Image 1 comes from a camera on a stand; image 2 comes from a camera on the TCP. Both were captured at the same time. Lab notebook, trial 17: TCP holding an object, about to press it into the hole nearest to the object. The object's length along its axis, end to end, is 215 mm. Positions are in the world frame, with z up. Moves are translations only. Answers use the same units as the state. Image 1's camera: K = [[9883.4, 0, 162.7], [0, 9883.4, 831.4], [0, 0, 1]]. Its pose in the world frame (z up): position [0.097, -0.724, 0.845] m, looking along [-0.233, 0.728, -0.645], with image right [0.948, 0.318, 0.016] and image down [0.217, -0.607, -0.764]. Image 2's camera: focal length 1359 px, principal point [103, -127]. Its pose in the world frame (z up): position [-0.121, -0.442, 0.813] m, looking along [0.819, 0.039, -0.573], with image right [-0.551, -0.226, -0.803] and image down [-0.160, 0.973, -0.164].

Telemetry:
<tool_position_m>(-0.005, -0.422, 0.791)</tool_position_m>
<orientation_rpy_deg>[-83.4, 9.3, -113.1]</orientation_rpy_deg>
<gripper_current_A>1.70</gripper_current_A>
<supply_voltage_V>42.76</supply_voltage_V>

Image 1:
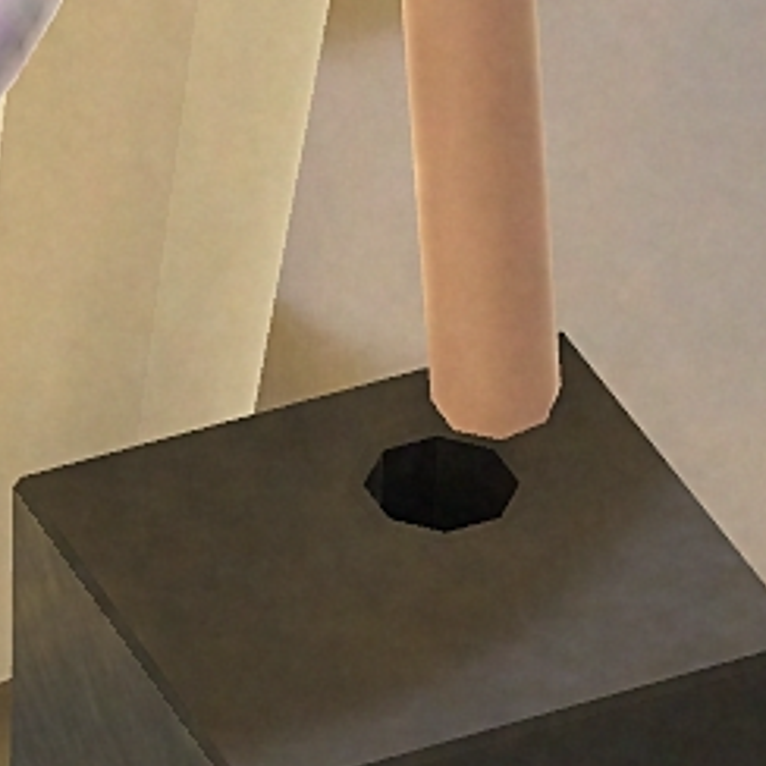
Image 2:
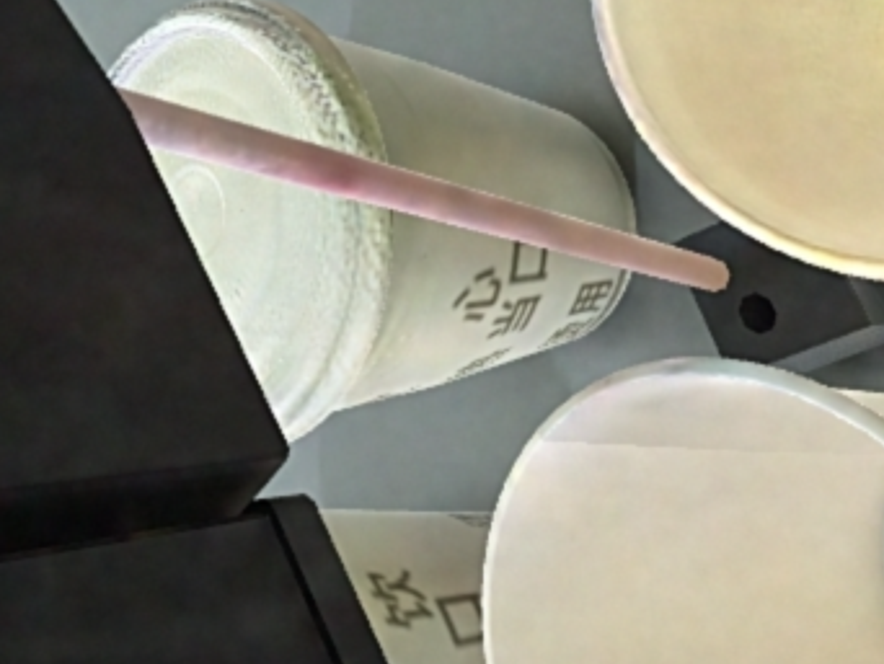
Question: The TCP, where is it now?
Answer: (-0.005, -0.422, 0.791)
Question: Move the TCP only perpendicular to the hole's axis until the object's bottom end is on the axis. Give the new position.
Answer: (-0.009, -0.416, 0.791)
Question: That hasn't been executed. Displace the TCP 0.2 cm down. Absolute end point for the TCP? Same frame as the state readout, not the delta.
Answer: (-0.005, -0.422, 0.789)
